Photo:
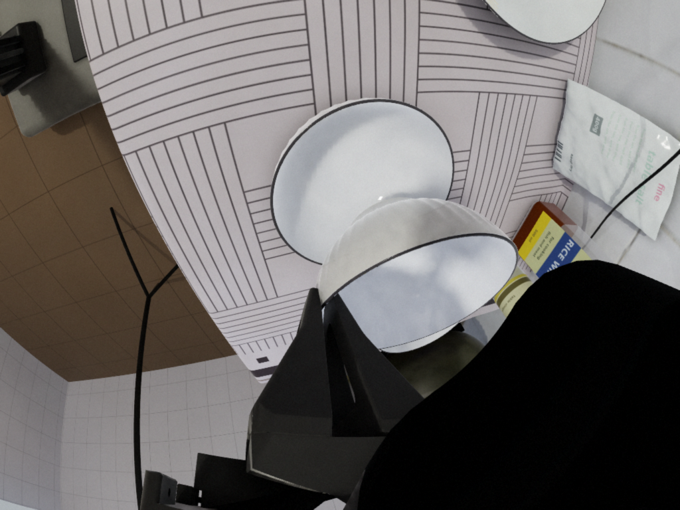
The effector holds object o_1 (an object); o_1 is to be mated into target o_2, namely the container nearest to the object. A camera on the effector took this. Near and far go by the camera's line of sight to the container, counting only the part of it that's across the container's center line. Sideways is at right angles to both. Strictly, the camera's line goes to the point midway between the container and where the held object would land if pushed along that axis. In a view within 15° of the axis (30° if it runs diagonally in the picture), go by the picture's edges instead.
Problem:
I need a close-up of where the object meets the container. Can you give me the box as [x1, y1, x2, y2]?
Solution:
[210, 0, 560, 350]
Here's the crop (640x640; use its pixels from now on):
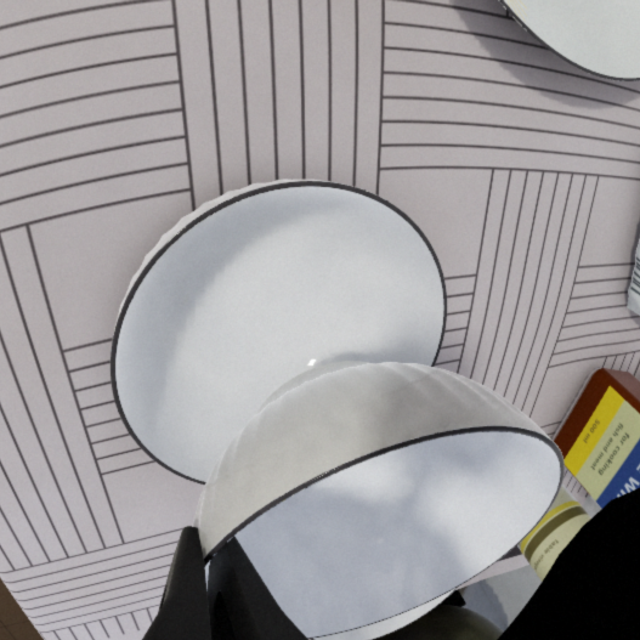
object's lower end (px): [328, 420]
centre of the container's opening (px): [294, 359]
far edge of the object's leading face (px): [352, 456]
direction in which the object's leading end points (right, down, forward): [-0.22, -0.78, 0.58]
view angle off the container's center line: 39°
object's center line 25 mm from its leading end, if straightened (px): [359, 469]
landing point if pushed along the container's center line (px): [319, 407]

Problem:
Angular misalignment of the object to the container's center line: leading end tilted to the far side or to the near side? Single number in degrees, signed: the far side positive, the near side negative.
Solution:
-6

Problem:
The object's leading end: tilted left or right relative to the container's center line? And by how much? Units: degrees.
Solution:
7° right

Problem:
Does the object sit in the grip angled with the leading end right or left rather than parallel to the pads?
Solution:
left

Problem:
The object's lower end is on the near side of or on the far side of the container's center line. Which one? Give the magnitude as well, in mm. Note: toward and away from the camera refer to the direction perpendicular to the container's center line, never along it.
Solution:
24.2 mm to the far side
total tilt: 10°
